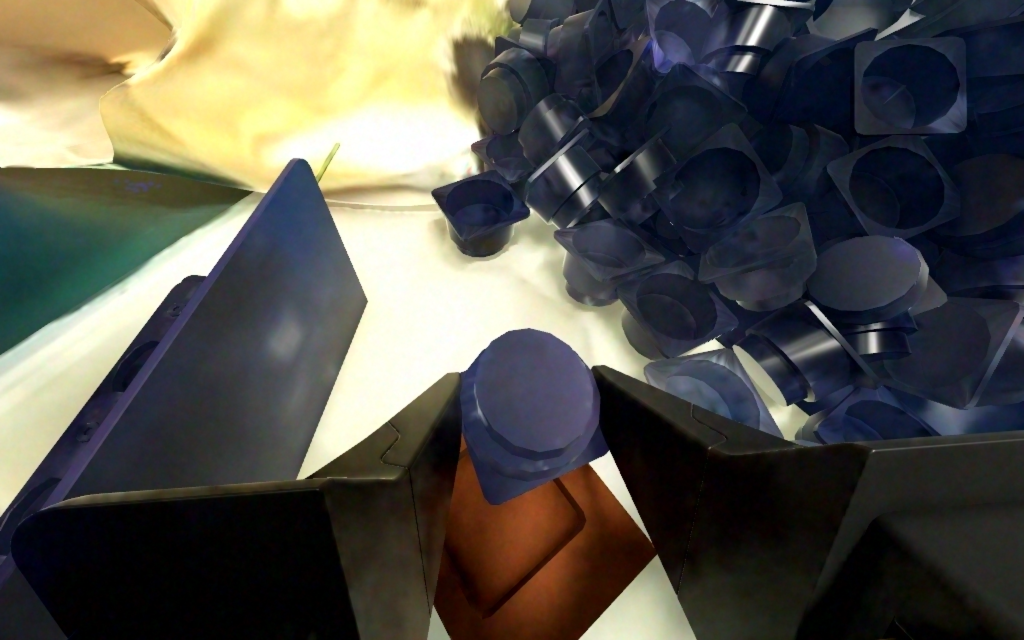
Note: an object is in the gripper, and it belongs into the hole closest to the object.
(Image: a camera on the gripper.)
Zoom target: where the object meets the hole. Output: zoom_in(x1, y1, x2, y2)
zoom_in(180, 100, 720, 640)
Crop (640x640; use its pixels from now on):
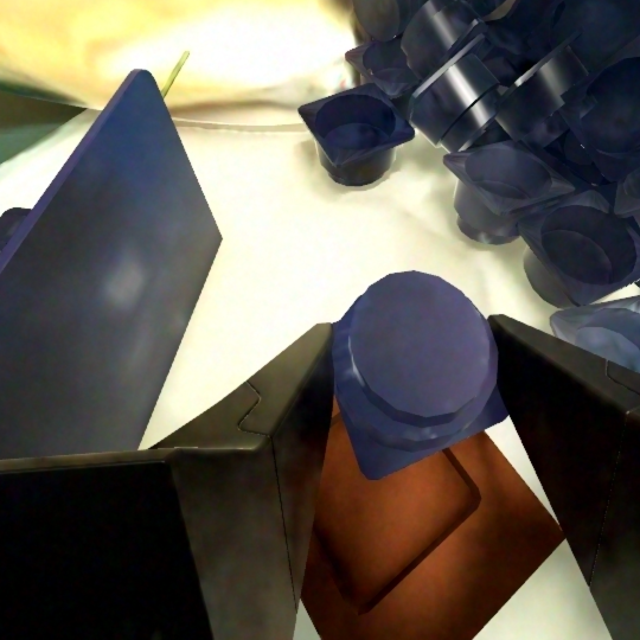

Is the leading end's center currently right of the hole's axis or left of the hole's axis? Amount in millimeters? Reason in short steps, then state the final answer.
Leading end at (409, 372), hole at (377, 481)
Gap along the axis ≈ 14.9 mm
Pushed straight in, it lands at (406, 385)
Its miss has a component of 28.4 px right
Scale that way ≈ 3.36 px/mm
Offset = 28.4 / 3.36 = 8.5 mm
Answer: right, 8.5 mm

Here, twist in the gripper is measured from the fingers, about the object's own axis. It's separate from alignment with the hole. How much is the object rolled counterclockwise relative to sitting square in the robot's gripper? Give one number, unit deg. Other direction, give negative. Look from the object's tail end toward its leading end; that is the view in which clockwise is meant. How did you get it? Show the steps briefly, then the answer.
Across its leading end, its midline runs from (337, 402) to (475, 345)
Square in the fingers, that would run from (333, 377) to (484, 368)
So it's rolled about 19° counterclockwise
Answer: 19

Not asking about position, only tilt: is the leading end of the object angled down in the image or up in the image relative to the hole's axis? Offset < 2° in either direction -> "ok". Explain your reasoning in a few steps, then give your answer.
Leading end at (409, 372)
20 mm back along its center line: (415, 349)
If it were straight, that would be at (415, 350)
The difference has a component of 0.7 px up in the image
At about 4.04 px/mm, that's 0.7 / 4.04 = 0.2 mm
Its tail end leans asin(0.2 / 20) = 1° that way, so its leading end points down in the image
Answer: ok

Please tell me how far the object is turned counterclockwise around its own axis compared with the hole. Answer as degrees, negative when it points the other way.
-14

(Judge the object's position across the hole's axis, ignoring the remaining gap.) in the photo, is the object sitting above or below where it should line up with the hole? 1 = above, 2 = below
1

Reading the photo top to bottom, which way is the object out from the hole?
Toward the top
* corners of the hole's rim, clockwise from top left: (269, 463), (393, 372), (487, 499), (356, 623)
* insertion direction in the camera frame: [-0.04, 0.50, 0.86]
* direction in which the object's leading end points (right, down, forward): [-0.04, 0.51, 0.86]
